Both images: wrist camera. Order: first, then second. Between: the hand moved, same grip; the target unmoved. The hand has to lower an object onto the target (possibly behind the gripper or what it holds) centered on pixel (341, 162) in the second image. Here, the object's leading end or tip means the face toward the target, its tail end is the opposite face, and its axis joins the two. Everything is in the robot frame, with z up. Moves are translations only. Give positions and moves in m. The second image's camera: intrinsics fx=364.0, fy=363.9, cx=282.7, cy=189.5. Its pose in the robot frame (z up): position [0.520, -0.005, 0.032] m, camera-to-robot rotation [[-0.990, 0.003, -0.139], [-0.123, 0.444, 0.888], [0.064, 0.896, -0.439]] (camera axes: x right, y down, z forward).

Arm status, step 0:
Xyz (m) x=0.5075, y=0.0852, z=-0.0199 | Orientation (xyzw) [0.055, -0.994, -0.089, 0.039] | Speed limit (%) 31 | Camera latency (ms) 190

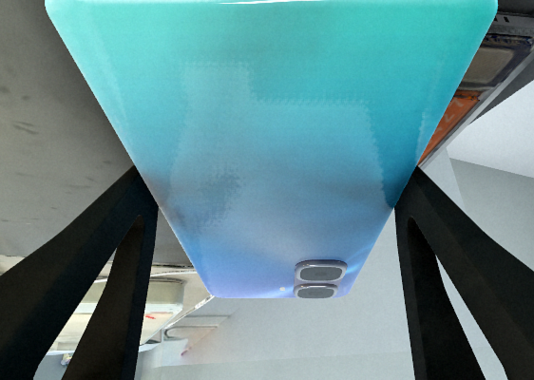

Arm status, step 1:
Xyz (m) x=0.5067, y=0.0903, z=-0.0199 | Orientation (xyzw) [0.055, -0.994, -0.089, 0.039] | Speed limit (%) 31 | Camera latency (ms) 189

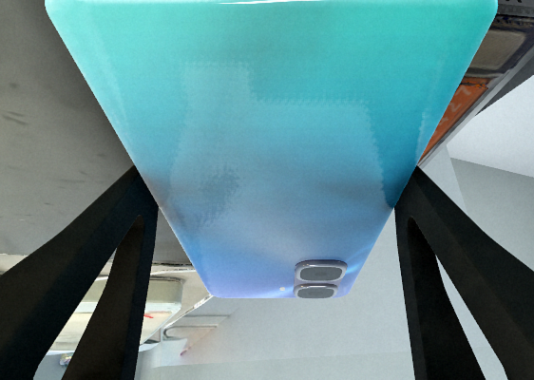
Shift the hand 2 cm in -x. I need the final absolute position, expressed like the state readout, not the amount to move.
x=0.4867, y=0.0903, z=-0.0199

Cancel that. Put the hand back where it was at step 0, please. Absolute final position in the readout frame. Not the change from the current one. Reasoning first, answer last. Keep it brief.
Now at x=0.5067, y=0.0903, z=-0.0199
Move by x=0.0008, y=-0.0051, z=0.0000
x: 0.5067 + 0.0008 = 0.5075
y: 0.0903 - 0.0051 = 0.0852
z: -0.0199 + 0.0000 = -0.0199
Answer: x=0.5075, y=0.0852, z=-0.0199

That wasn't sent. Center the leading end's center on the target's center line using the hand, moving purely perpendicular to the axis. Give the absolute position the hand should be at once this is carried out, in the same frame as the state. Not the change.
x=0.4820, y=0.0866, z=-0.0199
